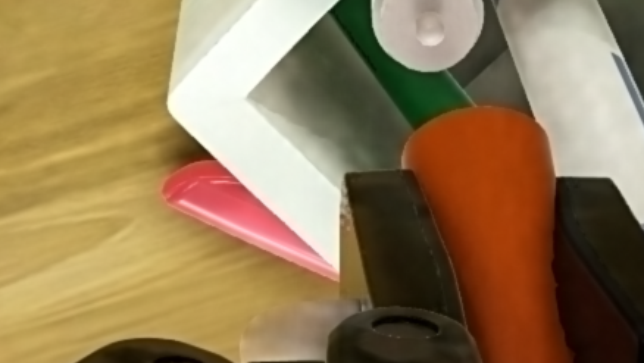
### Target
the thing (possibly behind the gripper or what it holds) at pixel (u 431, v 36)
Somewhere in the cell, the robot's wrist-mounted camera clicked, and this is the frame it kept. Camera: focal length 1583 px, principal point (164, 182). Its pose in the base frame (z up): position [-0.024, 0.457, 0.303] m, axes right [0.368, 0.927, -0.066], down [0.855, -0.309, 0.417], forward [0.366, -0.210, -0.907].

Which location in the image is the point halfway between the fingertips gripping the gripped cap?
(475, 256)

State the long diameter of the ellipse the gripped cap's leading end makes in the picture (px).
149

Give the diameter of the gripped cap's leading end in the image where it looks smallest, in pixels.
92

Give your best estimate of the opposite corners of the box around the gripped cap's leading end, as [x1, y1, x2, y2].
[401, 104, 549, 197]

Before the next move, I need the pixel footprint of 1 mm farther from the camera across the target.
7.7

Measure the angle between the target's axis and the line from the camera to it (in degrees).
20

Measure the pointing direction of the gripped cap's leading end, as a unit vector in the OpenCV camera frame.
[0.01, -0.78, 0.62]

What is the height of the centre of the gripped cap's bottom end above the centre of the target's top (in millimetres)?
25.3

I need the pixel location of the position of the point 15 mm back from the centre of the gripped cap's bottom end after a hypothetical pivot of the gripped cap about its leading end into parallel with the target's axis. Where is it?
(491, 213)

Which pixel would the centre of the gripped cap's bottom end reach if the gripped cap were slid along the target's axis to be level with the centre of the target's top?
(452, 70)

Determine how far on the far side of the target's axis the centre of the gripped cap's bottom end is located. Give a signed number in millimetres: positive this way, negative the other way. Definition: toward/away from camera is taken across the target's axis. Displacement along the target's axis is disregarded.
+5.0

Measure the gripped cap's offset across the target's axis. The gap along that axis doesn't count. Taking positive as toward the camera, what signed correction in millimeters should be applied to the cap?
+5.0 mm

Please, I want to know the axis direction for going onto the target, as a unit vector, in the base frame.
[0.00, 0.00, -1.00]

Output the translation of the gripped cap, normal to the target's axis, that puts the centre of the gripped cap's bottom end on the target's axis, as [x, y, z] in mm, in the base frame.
[-5.1, -1.0, 0.0]

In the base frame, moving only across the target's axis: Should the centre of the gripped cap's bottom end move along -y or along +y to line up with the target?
-y

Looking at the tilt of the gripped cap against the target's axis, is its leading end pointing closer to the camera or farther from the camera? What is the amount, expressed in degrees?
26° closer

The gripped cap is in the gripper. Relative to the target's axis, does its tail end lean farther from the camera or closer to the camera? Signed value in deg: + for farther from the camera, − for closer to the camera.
+26

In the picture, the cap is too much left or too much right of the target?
Too much right

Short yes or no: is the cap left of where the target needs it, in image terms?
No

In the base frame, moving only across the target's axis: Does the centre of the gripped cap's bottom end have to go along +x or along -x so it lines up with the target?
-x

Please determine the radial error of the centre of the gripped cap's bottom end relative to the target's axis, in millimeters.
5.2
